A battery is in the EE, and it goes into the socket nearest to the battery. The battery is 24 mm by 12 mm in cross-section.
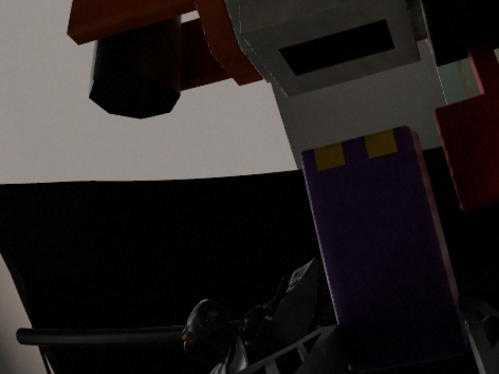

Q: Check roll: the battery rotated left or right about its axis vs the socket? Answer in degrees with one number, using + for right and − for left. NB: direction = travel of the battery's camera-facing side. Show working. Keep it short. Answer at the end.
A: Across its leading end, its midline runs from (307, 153) to (413, 126)
Matched to the socket, that would run from (305, 152) to (413, 126)
So it's rolled about 5° left
Final answer: -5

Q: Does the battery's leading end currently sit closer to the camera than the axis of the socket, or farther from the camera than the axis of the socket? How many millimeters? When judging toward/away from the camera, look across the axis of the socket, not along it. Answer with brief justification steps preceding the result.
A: Leading end at (359, 140), socket at (338, 49)
Gap along the axis ≈ 22.7 mm
Pushed straight in, it lands at (340, 53)
Its miss has a component of 4.4 px farther from the camera
Scale that way ≈ 2.3 px/mm
Offset = 4.4 / 2.3 = 1.9 mm
Final answer: farther, 1.9 mm

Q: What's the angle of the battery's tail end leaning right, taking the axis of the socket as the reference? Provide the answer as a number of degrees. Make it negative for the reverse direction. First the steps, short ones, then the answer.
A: Leading end at (359, 140)
30 mm back along its center line: (391, 275)
If it were straight, that would be at (388, 275)
The difference has a component of 2.7 px right
At about 5.05 px/mm, that's 2.7 / 5.05 = 0.5 mm
Its tail end leans asin(0.5 / 30) = 1° that way, so its leading end points left
Final answer: 1

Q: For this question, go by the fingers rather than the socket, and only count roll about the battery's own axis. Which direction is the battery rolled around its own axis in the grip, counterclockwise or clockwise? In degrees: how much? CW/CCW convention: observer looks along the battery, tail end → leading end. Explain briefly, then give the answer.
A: Across its leading end, its midline runs from (307, 153) to (413, 126)
Square in the fingers, that would run from (305, 152) to (413, 126)
So it's rolled about 5° counterclockwise
Final answer: counterclockwise, 5°

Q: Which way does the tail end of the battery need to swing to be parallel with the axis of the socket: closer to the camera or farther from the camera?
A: closer

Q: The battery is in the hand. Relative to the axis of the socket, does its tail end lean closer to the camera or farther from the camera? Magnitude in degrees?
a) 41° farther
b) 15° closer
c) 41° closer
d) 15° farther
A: d
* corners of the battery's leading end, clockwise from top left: (297, 151), (408, 123), (417, 128), (315, 154)
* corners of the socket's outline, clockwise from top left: (277, 49), (385, 18), (395, 48), (295, 76)
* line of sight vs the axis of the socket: 57°
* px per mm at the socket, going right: 4.3
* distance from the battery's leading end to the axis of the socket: 2.0 mm
